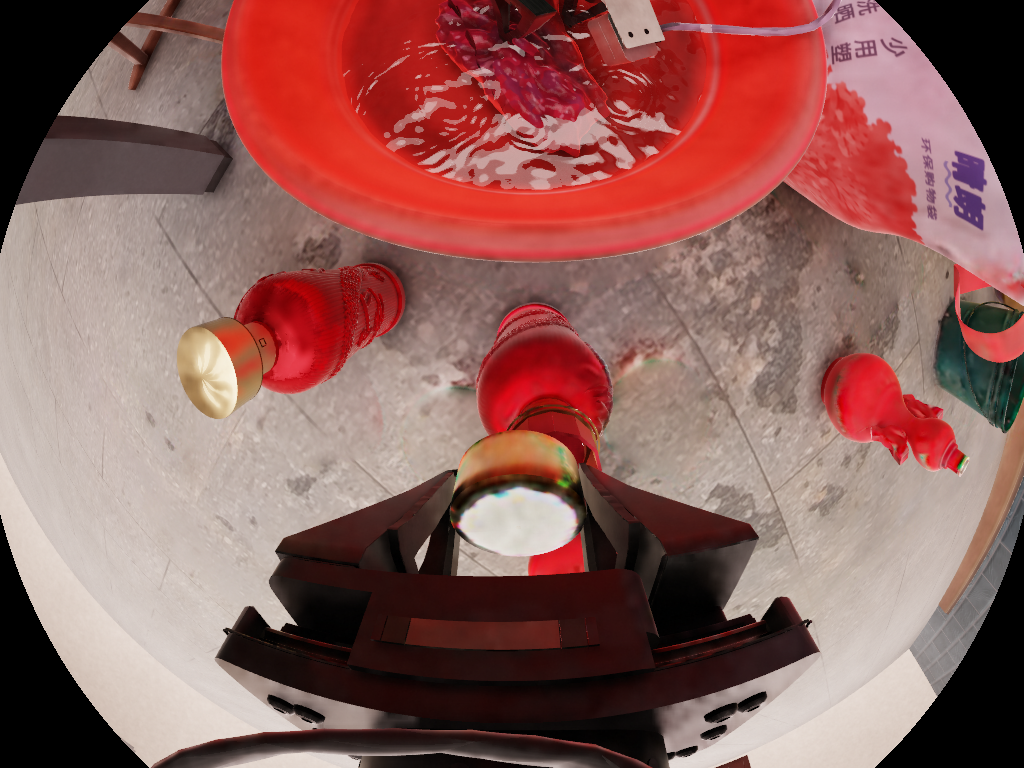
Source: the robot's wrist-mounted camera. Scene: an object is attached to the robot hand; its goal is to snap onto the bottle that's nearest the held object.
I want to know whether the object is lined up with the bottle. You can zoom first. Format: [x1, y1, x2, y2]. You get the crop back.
[380, 330, 640, 590]
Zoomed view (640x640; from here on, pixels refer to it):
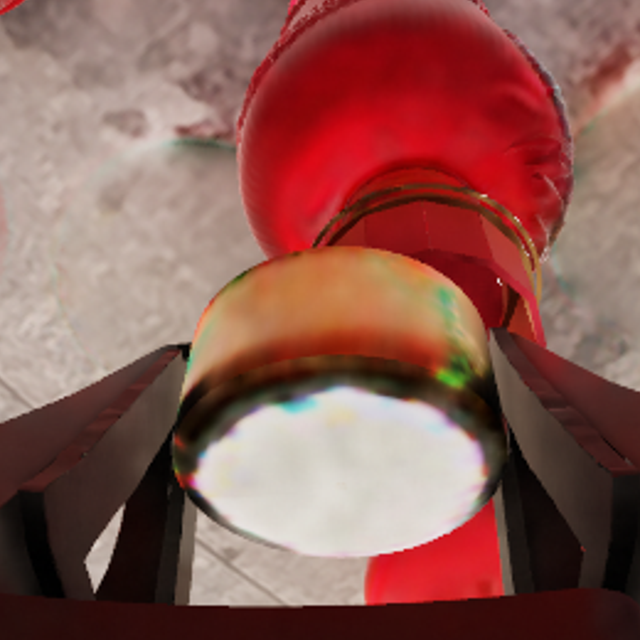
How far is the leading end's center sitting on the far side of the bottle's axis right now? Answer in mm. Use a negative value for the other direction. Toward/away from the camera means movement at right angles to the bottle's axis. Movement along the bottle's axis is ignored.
-7.8
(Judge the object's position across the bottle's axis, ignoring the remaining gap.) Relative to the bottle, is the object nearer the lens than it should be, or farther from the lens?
Nearer
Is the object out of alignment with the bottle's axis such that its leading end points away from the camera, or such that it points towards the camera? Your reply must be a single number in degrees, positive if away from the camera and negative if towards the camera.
-10
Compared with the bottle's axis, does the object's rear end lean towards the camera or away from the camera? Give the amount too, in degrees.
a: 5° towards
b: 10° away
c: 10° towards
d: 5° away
b
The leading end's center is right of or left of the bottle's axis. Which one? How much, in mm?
left, 14.3 mm
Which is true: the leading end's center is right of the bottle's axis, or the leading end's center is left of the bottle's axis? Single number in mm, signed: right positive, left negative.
-14.3
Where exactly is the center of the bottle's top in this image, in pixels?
(429, 352)
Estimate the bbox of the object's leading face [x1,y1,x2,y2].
[192, 244, 487, 448]
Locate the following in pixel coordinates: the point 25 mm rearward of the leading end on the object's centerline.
(342, 488)
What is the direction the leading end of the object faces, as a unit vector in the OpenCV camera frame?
[0.00, -0.52, 0.85]
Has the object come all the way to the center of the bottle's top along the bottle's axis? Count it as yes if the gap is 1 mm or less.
no
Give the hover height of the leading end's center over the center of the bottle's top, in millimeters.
10.7 mm
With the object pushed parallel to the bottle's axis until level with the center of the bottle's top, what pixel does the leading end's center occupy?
(340, 320)
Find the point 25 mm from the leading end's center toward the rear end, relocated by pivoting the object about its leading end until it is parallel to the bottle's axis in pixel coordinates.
(338, 467)
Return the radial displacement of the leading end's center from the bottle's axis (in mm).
16.3 mm
